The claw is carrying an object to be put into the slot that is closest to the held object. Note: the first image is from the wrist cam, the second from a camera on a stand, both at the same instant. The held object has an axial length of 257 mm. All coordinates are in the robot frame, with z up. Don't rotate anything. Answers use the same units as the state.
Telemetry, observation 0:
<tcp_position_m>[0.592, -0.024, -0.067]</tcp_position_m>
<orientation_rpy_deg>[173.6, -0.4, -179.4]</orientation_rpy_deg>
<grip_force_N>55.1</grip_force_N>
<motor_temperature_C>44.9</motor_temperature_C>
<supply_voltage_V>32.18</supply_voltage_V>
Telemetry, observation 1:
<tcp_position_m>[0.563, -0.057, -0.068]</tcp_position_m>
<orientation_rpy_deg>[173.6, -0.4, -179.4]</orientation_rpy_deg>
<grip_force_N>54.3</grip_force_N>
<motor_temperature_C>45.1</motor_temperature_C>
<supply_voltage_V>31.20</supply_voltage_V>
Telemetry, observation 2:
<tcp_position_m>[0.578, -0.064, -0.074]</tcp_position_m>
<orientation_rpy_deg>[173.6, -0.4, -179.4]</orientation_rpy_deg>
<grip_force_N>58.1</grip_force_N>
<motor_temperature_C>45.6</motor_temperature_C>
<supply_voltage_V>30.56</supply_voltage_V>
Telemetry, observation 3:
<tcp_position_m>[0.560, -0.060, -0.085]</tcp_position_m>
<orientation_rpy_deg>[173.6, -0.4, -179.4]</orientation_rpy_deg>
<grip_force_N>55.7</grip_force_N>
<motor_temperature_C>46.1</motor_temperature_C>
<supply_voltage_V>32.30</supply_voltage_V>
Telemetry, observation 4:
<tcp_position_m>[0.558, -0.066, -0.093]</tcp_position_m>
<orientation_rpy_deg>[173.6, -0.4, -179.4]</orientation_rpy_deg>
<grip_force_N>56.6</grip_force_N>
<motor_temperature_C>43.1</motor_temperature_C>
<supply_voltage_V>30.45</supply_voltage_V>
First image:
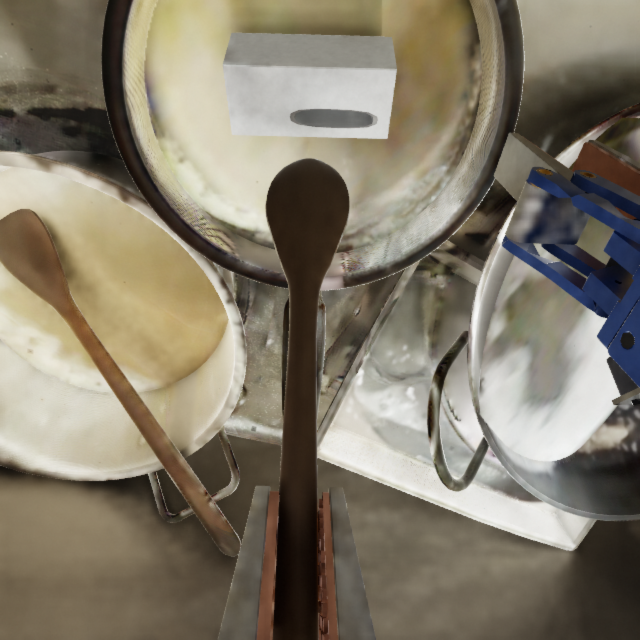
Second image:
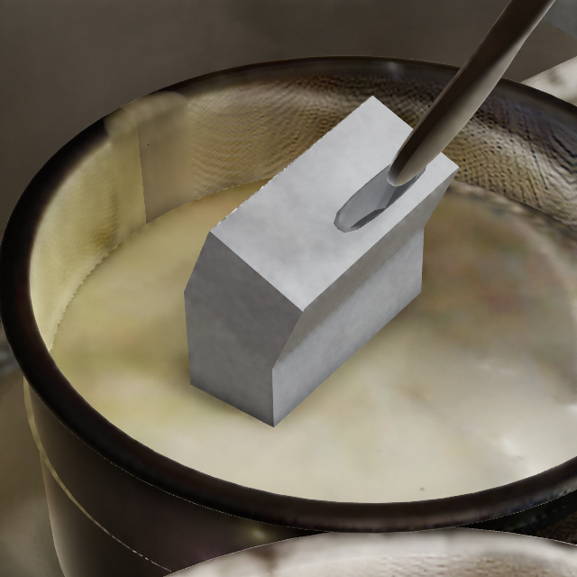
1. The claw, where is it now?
[0.558, -0.066, -0.093]
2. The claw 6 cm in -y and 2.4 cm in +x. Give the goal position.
[0.582, -0.126, -0.093]
